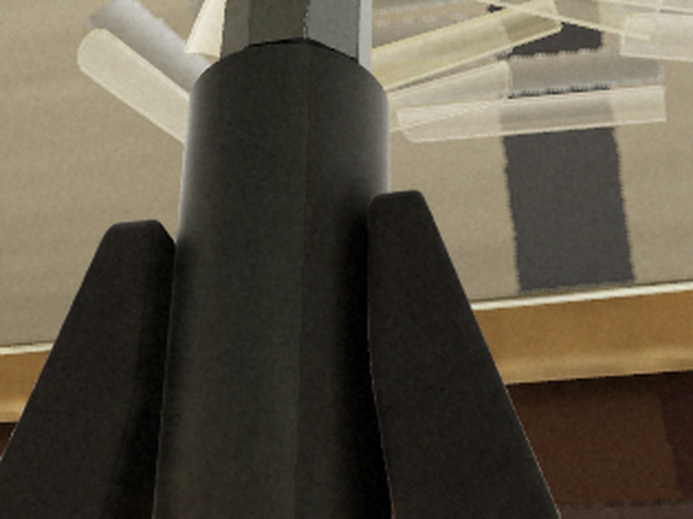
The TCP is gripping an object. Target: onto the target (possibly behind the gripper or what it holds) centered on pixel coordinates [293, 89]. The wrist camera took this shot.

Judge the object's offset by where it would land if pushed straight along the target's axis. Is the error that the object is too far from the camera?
Yes
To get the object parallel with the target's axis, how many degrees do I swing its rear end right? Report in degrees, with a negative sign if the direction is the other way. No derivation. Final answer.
-0.7
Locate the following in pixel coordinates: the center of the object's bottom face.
(287, 112)
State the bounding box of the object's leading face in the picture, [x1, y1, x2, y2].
[187, 43, 389, 174]
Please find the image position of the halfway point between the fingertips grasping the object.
(261, 233)
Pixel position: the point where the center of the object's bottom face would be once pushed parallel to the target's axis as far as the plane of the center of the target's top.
(288, 107)
